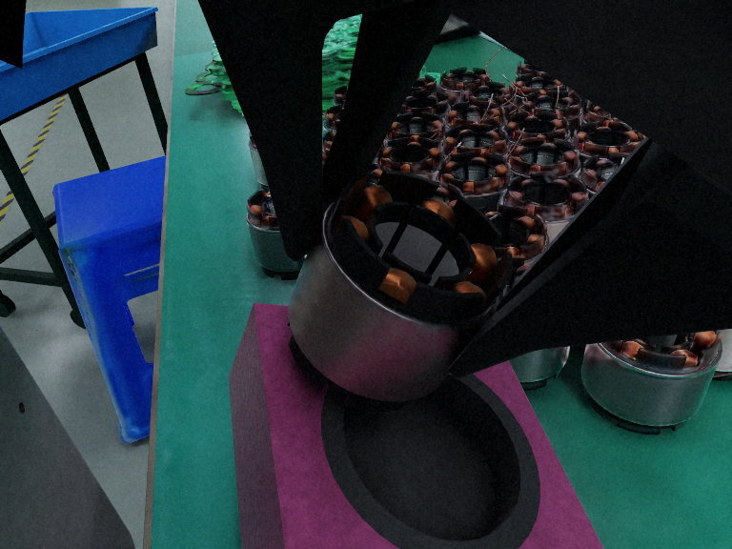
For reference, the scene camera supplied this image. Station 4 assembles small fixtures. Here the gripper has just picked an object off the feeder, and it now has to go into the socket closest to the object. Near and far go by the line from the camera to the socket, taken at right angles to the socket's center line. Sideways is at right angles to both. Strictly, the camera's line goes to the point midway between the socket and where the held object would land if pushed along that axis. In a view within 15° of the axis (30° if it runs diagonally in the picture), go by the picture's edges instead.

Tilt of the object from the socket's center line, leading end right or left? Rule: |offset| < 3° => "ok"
ok

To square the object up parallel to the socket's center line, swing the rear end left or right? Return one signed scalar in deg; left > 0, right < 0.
0.8

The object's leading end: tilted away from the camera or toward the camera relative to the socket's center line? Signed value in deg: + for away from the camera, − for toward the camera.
1.1

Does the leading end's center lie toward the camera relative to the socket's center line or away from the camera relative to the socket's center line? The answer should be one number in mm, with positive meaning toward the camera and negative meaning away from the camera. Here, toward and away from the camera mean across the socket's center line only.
-7

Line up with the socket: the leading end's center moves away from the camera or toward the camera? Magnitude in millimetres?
toward, 7 mm
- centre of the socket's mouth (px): (434, 441)
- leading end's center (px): (362, 343)
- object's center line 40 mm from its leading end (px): (427, 231)
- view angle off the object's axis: 44.6°
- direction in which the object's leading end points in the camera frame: [-0.36, 0.69, 0.63]
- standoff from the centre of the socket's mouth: 7 mm
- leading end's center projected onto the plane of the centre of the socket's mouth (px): (353, 359)
